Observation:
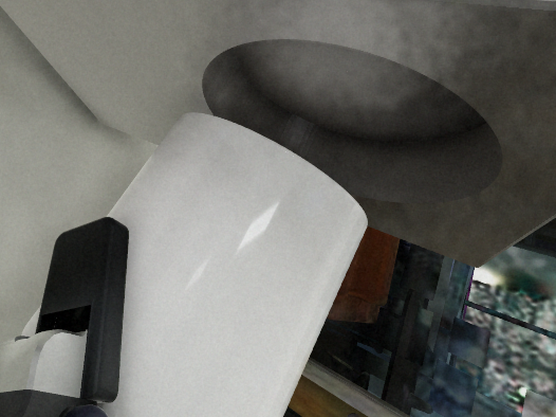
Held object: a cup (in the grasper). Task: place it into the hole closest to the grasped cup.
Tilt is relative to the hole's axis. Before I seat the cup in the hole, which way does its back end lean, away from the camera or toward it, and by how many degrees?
Away from the camera, by 6 degrees.
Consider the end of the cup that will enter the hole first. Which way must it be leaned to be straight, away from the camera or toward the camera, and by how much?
Away from the camera, 6°
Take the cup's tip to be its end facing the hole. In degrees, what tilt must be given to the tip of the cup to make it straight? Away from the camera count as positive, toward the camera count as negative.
+6°
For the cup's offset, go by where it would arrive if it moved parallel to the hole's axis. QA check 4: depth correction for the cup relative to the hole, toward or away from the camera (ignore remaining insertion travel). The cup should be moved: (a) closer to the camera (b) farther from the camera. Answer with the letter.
a
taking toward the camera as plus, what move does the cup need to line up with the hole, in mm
+25.6 mm
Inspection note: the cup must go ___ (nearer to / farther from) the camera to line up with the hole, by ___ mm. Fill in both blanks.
Nearer to, 25.6 mm
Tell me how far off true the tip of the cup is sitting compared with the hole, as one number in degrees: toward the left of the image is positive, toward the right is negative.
-6°
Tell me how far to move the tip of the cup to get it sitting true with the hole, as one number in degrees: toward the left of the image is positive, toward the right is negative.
6°
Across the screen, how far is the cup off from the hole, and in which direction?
10.7 mm to the left
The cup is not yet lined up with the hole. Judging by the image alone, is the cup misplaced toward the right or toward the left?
Toward the left
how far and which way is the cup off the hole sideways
10.7 mm left
